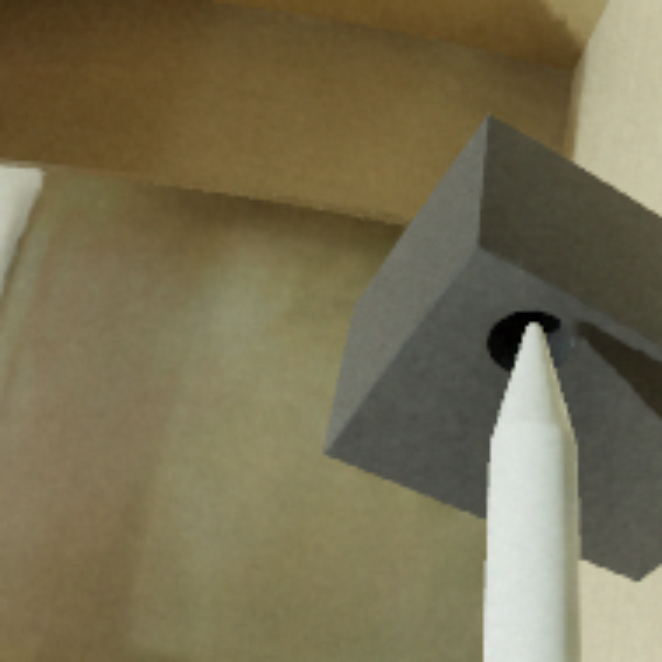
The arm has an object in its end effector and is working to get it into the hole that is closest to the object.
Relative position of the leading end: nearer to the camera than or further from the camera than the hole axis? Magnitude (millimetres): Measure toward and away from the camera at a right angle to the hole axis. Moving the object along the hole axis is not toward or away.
nearer, 7 mm
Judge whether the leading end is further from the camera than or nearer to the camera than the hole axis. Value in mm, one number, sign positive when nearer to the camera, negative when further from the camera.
7
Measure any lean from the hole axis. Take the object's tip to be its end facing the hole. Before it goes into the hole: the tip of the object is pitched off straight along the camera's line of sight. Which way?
Toward the lens
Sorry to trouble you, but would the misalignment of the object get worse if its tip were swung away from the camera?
No
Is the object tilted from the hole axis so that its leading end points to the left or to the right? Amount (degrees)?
0°
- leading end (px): (534, 326)
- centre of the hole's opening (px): (530, 344)
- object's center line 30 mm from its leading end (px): (532, 559)
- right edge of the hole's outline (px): (573, 344)
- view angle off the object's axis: 47°
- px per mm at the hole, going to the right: 8.1
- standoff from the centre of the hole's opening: 5 mm
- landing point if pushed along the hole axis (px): (534, 297)
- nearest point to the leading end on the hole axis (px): (530, 373)
